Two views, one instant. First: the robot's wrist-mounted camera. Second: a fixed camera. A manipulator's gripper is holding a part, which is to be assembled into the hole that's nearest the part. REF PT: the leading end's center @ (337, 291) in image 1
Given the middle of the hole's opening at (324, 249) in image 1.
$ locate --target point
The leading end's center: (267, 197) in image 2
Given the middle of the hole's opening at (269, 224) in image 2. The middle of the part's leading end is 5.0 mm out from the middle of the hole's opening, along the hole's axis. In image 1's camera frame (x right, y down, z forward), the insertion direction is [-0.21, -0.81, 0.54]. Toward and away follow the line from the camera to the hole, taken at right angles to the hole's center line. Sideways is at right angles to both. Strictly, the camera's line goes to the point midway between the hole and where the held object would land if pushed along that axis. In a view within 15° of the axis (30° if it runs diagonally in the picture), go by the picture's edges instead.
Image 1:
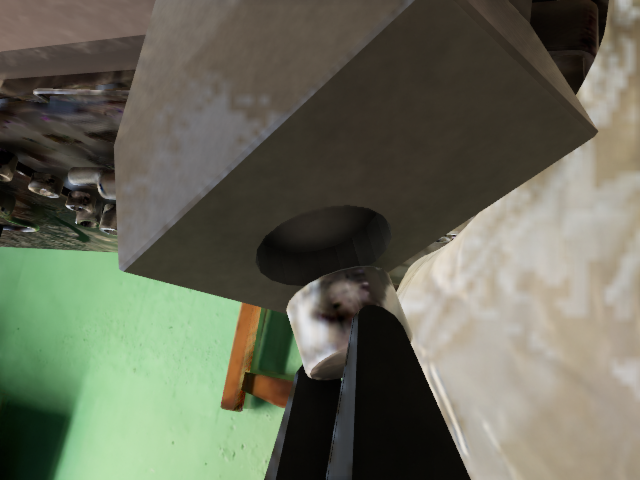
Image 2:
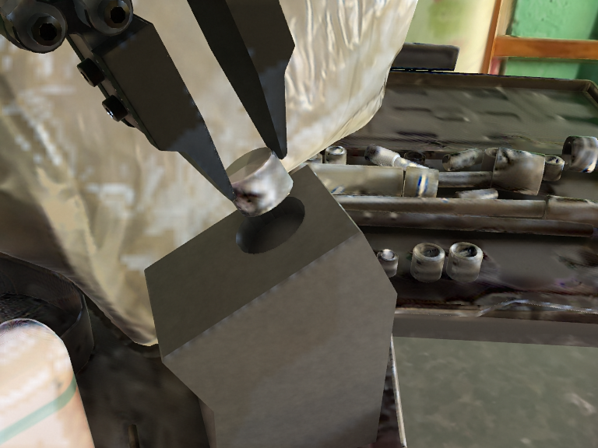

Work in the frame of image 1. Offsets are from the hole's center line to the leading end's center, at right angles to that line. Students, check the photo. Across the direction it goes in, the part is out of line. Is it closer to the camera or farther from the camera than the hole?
Farther
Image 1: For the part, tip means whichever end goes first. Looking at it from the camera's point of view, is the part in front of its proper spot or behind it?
behind
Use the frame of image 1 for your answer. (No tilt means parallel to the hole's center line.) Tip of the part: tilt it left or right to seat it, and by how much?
Right by 5°
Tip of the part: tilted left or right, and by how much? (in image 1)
Left by 5°
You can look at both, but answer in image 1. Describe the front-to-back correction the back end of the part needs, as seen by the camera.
Leaning toward the camera
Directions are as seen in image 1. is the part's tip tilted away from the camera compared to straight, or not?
no
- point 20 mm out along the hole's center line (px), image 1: (354, 361)
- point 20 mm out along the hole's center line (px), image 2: (235, 174)
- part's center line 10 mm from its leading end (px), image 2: (249, 171)
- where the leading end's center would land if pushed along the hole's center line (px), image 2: (274, 209)
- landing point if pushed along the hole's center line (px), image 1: (330, 266)
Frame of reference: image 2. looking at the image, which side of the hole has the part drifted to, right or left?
right
